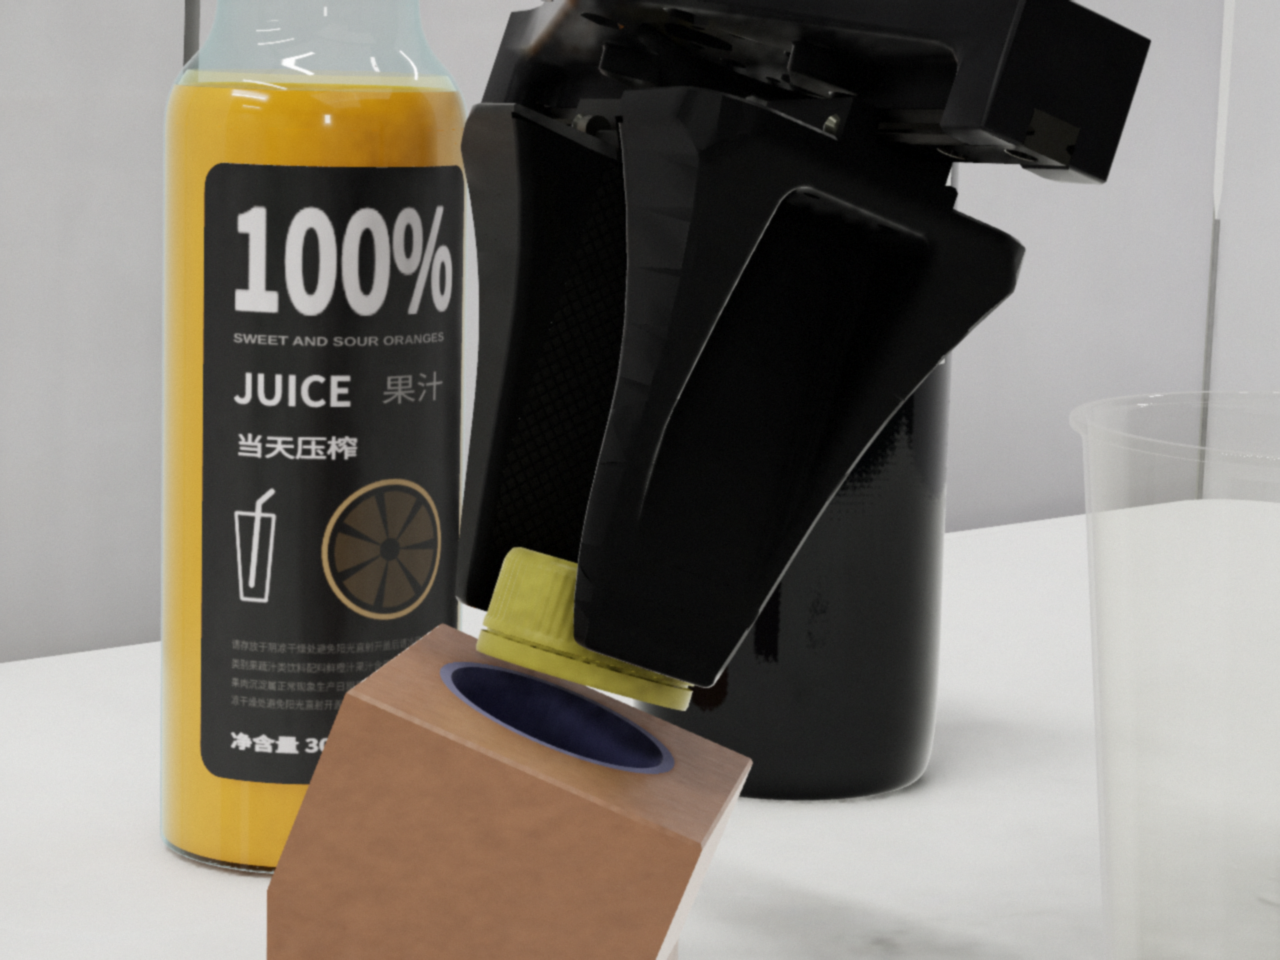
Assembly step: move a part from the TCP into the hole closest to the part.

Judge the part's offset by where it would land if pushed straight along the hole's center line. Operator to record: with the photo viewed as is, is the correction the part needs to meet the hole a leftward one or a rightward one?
Leftward

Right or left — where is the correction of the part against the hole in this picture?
Left

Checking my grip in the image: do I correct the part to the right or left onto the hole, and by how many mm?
Left, 1.1 mm

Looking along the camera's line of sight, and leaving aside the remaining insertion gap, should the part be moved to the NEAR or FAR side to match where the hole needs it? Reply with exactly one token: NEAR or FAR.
NEAR

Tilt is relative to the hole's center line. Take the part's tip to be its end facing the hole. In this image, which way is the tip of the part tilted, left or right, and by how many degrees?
Right, 6 degrees

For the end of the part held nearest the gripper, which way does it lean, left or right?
left

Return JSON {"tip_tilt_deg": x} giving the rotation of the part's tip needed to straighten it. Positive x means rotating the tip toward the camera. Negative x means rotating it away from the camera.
{"tip_tilt_deg": -11}

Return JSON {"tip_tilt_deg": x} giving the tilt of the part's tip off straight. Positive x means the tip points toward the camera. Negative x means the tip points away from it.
{"tip_tilt_deg": 11}
